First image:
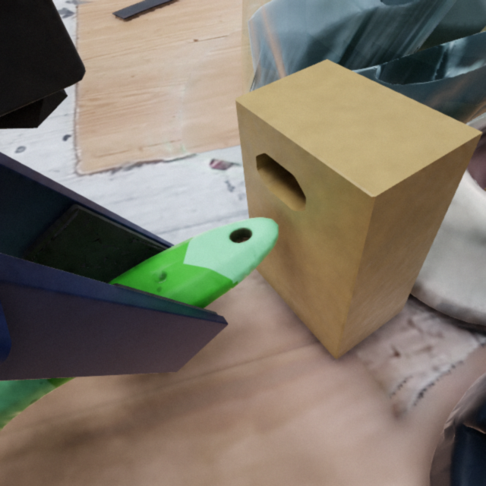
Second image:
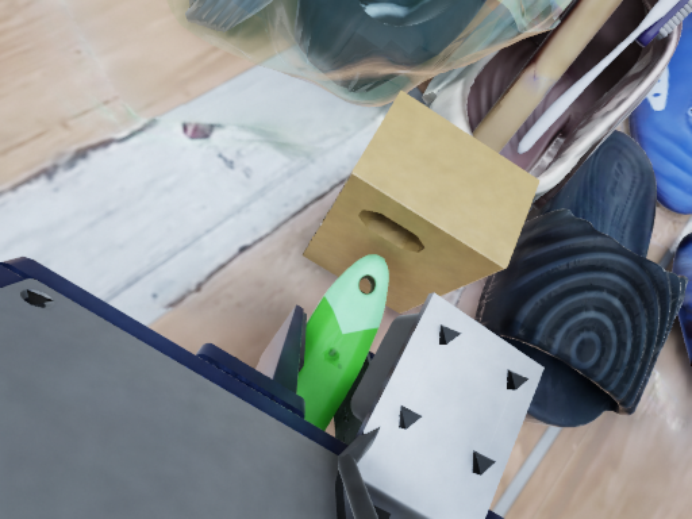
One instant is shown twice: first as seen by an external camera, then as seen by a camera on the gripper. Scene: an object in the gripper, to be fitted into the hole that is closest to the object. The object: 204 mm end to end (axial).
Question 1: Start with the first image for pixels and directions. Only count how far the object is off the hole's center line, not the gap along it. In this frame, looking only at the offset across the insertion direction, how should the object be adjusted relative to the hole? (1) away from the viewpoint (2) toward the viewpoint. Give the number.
2
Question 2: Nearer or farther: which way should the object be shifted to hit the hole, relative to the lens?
Nearer
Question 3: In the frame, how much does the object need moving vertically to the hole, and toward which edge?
13.4 mm, toward the top edge
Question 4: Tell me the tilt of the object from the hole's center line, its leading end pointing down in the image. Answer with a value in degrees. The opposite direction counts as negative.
0
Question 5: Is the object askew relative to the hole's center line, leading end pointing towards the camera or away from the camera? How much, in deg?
0 deg
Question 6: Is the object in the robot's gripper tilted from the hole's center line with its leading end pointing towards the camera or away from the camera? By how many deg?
0 deg
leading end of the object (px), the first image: [275, 224]
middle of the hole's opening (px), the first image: [279, 182]
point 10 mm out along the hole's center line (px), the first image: [257, 194]
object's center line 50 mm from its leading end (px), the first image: [161, 290]
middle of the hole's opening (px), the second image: [391, 231]
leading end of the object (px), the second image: [379, 257]
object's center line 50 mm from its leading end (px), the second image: [326, 359]
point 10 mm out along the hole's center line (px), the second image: [380, 251]
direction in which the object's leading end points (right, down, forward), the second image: [0.45, -0.82, 0.37]
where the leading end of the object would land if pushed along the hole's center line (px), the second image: [383, 248]
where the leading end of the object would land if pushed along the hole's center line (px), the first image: [285, 219]
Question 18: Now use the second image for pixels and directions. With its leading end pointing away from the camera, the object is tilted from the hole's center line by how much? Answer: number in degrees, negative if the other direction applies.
0
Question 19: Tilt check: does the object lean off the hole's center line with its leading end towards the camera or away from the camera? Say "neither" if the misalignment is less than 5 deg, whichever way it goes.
neither
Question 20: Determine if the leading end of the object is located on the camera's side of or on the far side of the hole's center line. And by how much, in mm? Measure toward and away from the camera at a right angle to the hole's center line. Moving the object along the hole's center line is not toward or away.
far side, 17.2 mm
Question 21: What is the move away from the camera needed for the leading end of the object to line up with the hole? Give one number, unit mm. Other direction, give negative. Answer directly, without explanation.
-17.2
